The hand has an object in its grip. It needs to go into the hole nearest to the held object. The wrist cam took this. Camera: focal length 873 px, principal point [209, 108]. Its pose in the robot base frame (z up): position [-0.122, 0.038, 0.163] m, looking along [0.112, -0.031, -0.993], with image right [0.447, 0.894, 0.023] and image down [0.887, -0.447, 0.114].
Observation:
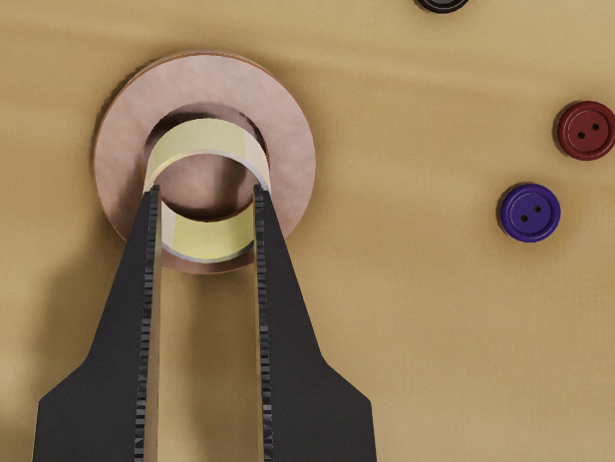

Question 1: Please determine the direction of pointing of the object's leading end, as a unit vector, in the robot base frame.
[-0.24, 0.16, -0.96]

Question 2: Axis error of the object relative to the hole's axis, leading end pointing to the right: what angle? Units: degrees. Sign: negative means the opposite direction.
2

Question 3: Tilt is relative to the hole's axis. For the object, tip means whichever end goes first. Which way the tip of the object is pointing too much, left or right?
It points too much to the right.

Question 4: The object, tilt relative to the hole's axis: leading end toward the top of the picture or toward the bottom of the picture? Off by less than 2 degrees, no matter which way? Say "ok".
up

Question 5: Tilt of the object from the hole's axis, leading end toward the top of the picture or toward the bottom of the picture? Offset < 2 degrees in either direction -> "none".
up

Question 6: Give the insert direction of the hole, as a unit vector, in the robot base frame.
[0.00, 0.00, -1.00]

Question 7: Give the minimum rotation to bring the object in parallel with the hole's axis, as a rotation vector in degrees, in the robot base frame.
[-9, -14, 0]

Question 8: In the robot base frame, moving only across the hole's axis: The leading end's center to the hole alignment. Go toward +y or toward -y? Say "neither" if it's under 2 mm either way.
neither

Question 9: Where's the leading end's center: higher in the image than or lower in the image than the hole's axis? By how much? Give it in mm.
higher, 0.5 mm

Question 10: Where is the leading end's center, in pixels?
[207, 173]

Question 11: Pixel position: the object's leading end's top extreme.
[207, 118]

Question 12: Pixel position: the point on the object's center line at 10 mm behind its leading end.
[206, 204]

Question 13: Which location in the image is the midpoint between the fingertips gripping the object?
[207, 183]

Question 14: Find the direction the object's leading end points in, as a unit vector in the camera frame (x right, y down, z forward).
[0.01, -0.39, 0.92]

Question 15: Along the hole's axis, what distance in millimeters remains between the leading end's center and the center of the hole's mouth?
Hard to tell from nearly end-on: about 0 to 13 mm. A side view would help.

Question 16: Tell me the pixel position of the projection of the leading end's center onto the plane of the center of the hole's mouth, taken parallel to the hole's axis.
[206, 163]
